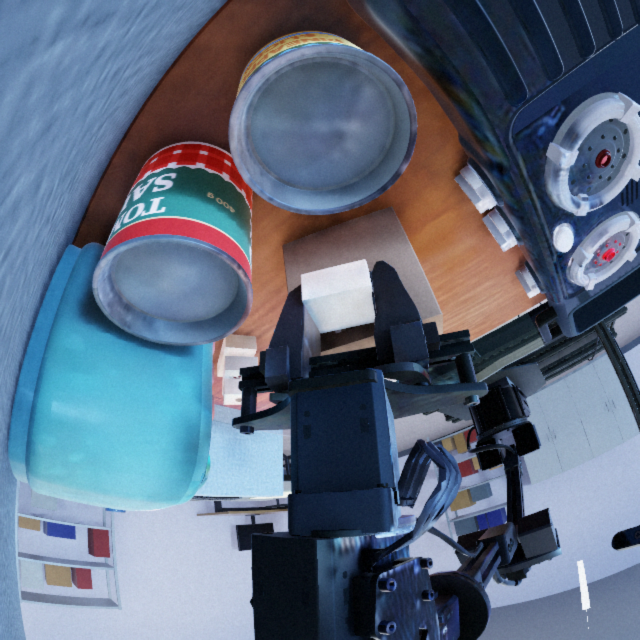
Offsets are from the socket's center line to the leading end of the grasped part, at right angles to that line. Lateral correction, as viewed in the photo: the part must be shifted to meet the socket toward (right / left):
Right

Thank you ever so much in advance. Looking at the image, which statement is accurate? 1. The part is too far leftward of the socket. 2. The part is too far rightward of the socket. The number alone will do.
1

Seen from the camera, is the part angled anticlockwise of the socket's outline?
No

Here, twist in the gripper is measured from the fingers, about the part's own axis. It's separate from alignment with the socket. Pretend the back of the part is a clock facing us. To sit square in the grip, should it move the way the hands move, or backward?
It should move the way the hands move, 2°.

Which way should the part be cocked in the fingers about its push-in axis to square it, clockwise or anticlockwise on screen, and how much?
clockwise, 2°

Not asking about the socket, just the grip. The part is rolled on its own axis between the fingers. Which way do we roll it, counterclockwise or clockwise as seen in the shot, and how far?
Clockwise, 2°

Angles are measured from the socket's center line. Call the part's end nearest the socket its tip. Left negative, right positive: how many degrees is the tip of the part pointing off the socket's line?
-3°

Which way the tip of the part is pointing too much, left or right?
It points too much to the left.
